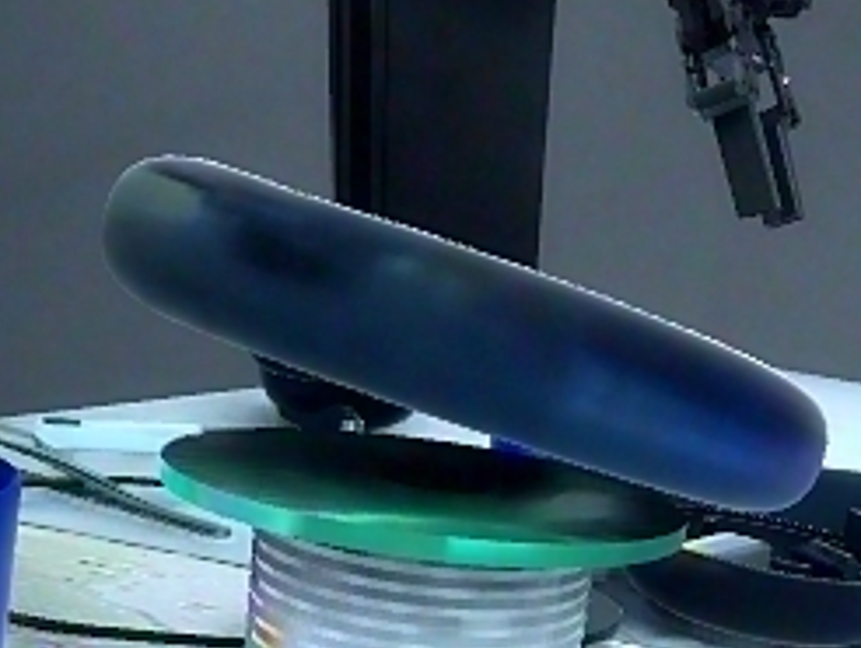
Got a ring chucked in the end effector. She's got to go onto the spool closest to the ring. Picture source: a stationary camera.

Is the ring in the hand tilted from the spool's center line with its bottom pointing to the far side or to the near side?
Near side
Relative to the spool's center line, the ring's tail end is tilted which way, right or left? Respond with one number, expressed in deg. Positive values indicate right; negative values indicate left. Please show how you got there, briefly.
Bottom at (464, 414)
20 mm back along its center line: (507, 277)
If it were straight, that would be at (481, 270)
The difference has a component of 27.0 px right
At about 7.3 px/mm, that's 27.0 / 7.3 = 3.7 mm
Its tail end leans asin(3.7 / 20) = 11° that way, so its bottom points left
Answer: 11
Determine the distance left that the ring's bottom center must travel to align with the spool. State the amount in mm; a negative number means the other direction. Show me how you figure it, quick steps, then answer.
Bottom at (464, 414), spool at (436, 478)
Gap along the axis ≈ 9.5 mm
Pushed straight on, it lands at (456, 480)
Its miss has a component of 20.7 px right
Scale that way ≈ 7.05 px/mm
Offset = 20.7 / 7.05 = 2.9 mm
Answer: 2.9
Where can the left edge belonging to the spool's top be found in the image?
(165, 441)
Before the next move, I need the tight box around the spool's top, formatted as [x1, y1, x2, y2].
[160, 428, 685, 544]
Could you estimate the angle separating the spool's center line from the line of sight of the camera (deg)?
80°
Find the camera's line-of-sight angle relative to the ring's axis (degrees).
87°
